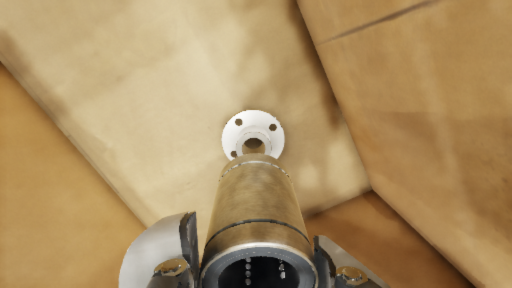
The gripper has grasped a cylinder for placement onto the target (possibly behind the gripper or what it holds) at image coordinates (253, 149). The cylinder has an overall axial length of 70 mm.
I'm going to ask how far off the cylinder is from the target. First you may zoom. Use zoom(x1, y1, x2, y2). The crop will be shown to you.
zoom(110, 58, 340, 288)
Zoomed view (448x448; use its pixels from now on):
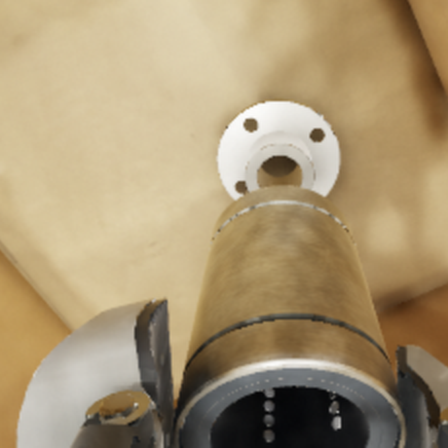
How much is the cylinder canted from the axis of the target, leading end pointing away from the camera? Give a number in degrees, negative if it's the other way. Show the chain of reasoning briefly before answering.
Leading end at (281, 246)
50 mm back along its center line: (287, 364)
If it were straight, that would be at (286, 344)
The difference has a component of 20.9 px away from the camera
At about 3.14 px/mm, that's 20.9 / 3.14 = 6.7 mm
Its tail end leans asin(6.7 / 50) = 8° that way, so its leading end points toward the camera
Answer: -8
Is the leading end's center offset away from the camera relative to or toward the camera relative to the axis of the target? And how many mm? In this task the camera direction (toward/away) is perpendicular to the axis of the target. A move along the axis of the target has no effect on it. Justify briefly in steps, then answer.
Leading end at (281, 246), target at (279, 177)
Gap along the axis ≈ 23.8 mm
Pushed straight on, it lands at (280, 217)
Its miss has a component of 40.2 px away from the camera
Scale that way ≈ 2.26 px/mm
Offset = 40.2 / 2.26 = 17.8 mm
Answer: Away, 17.8 mm
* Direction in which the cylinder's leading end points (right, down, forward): [-0.03, -0.45, 0.89]
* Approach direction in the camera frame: [-0.03, -0.32, 0.95]
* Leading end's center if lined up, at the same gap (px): (281, 201)
